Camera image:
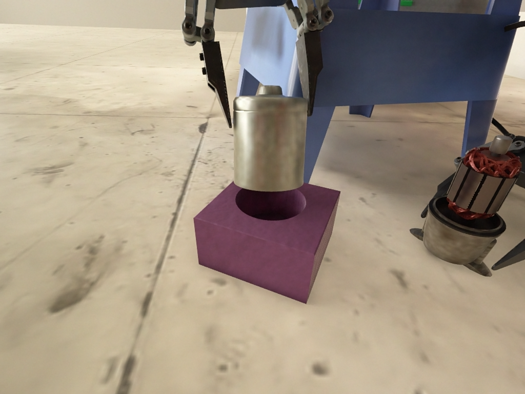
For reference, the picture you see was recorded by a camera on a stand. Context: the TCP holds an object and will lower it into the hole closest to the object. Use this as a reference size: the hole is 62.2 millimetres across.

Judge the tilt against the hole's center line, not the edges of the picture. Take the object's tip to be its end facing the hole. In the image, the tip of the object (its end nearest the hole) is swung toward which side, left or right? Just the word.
right

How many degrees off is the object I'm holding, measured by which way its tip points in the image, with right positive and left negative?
1.6°

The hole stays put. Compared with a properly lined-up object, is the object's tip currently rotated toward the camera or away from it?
The tip is rotated 14.9° toward the camera.

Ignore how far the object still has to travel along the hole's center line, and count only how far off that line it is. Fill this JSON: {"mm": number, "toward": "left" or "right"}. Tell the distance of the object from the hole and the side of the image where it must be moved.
{"mm": 2.8, "toward": "right"}

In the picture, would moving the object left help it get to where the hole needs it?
No
